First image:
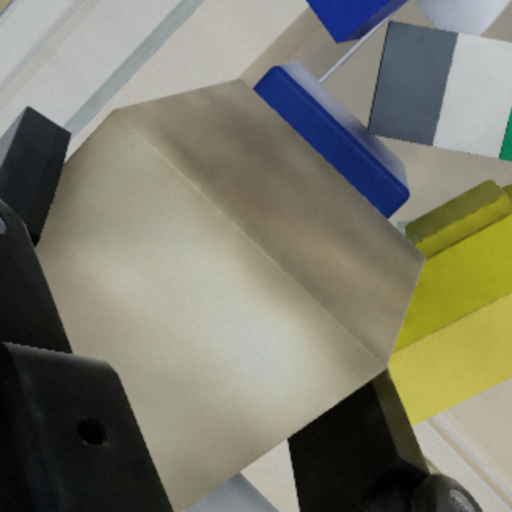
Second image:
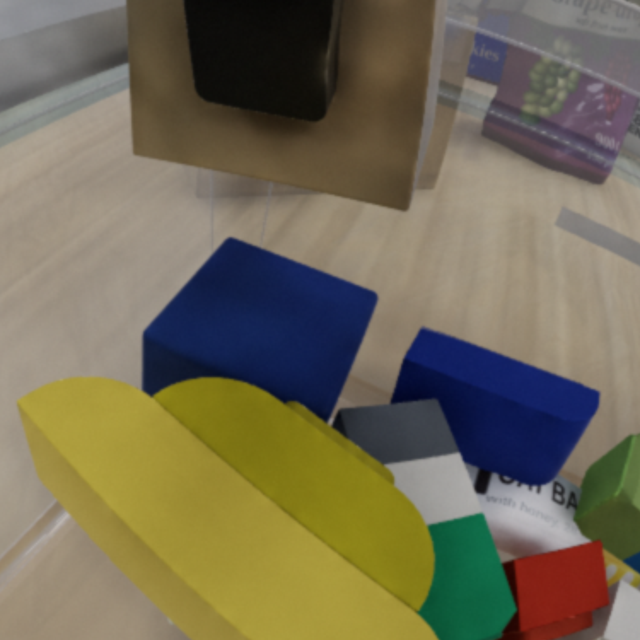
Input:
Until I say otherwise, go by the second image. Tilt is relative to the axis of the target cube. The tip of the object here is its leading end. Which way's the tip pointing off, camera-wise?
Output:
Toward the camera.
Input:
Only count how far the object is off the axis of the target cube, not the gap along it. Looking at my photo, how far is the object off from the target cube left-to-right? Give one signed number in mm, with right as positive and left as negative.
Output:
-2 mm
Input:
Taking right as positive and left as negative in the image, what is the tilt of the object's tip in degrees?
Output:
8°
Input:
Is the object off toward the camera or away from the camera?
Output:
away from the camera
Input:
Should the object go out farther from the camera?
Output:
No
